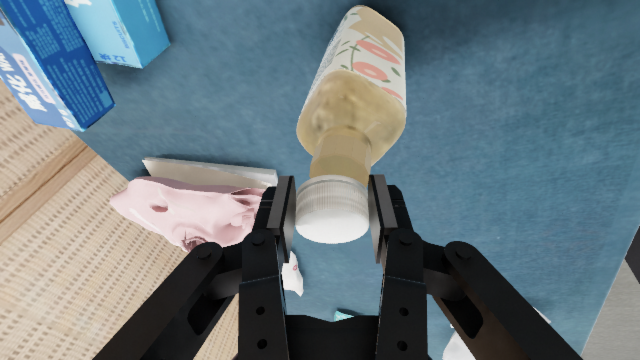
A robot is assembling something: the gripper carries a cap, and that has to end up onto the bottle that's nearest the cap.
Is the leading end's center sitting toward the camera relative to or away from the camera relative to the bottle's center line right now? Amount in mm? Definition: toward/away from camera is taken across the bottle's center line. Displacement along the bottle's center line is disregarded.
Away, 7 mm
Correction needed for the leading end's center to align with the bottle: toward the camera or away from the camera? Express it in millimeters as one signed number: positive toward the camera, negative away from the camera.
7
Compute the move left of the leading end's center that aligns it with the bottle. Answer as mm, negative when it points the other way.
-2
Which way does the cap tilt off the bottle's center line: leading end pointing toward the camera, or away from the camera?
Toward
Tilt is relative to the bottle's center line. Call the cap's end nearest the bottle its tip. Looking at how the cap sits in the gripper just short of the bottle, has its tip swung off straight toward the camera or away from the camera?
Its tip has swung 6.0° toward the camera.
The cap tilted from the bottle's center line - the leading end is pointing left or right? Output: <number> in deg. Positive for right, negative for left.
-10.1
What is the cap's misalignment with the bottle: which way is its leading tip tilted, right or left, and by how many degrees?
Left, 10.1 degrees
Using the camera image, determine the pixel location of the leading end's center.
(331, 196)
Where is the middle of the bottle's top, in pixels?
(338, 176)
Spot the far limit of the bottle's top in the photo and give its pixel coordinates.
(334, 196)
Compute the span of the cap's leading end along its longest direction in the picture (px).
72 px
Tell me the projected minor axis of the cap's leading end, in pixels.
41 px
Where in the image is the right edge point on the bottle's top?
(369, 182)
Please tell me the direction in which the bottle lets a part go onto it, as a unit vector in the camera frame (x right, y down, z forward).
[0.18, -0.70, 0.69]
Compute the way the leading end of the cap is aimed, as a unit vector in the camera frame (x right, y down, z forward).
[0.02, -0.79, 0.61]
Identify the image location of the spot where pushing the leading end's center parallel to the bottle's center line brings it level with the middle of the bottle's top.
(334, 185)
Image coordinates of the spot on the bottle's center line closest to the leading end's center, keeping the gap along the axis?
(336, 188)
